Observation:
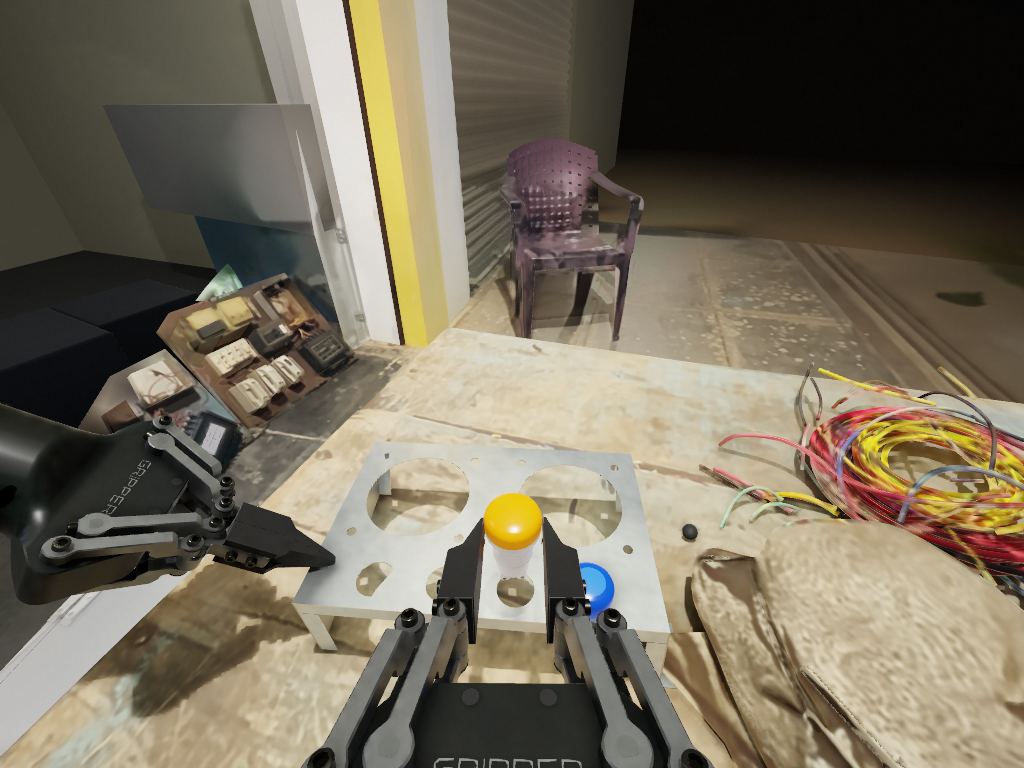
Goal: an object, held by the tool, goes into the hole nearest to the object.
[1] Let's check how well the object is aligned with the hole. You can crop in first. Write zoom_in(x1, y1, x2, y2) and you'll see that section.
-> zoom_in(430, 470, 620, 660)
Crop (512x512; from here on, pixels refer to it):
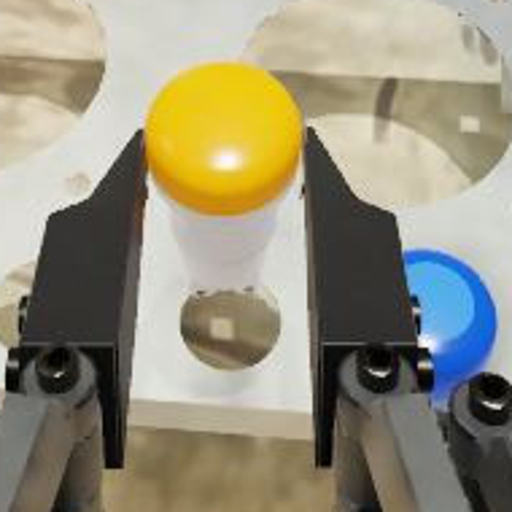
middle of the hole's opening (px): (230, 319)
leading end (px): (222, 270)
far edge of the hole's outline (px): (230, 272)
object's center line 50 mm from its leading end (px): (223, 113)
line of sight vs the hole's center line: 30°
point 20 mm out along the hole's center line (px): (230, 264)
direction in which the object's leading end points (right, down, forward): [0.00, 0.80, 0.60]
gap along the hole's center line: 21.9 mm
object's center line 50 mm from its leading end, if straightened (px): (221, 102)
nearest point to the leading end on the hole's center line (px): (230, 258)
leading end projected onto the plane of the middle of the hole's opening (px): (223, 332)
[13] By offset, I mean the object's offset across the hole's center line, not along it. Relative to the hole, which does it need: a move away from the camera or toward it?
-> away
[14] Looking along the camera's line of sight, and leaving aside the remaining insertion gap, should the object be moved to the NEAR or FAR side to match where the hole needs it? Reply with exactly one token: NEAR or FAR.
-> FAR
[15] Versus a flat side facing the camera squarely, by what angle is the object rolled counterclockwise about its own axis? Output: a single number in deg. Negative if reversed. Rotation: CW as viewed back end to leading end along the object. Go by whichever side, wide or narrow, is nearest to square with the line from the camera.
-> 5
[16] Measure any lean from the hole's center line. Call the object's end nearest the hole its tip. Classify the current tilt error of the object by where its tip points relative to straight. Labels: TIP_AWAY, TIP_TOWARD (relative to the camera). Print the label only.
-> TIP_AWAY
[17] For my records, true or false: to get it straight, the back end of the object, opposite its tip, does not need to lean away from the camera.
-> False
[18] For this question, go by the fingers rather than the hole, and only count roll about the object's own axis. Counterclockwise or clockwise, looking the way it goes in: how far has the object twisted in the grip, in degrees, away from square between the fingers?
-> counterclockwise, 5 degrees
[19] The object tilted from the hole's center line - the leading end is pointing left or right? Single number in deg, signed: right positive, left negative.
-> 0
